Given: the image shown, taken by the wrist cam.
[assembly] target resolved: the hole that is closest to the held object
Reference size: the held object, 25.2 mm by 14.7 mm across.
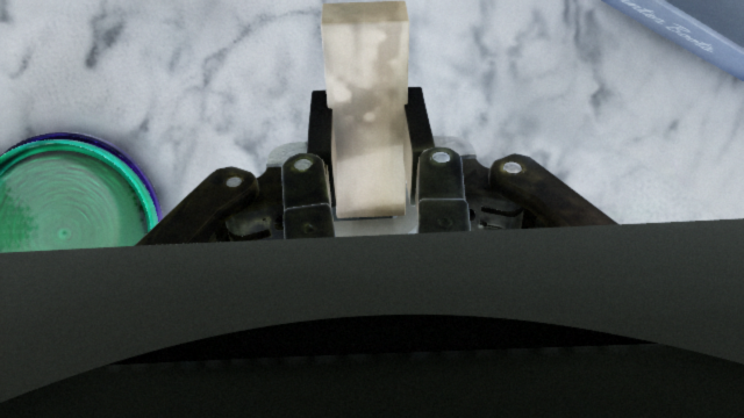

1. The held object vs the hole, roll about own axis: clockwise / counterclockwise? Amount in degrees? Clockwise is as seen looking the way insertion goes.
clockwise, 2°
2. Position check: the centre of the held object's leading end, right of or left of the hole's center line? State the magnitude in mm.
right, 4.0 mm
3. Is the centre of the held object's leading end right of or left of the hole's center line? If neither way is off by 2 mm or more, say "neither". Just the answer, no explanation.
right
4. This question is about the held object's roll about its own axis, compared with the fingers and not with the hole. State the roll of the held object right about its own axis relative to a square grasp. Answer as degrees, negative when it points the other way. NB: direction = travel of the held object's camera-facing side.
-1
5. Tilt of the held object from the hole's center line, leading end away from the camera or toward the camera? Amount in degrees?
away, 5°
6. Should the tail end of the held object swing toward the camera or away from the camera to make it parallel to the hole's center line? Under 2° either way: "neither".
away
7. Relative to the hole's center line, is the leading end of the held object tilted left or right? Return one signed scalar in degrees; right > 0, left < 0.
0
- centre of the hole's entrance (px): [359, 206]
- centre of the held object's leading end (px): [370, 204]
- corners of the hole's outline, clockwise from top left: [324, 196], [393, 192], [397, 217], [324, 221]
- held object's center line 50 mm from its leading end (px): [366, 87]
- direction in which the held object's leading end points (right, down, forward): [0.02, 0.74, 0.67]
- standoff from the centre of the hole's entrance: 1.2 mm
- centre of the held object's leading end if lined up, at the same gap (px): [359, 204]
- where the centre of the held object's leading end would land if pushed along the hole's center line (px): [370, 207]
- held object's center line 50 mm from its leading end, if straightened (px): [366, 81]
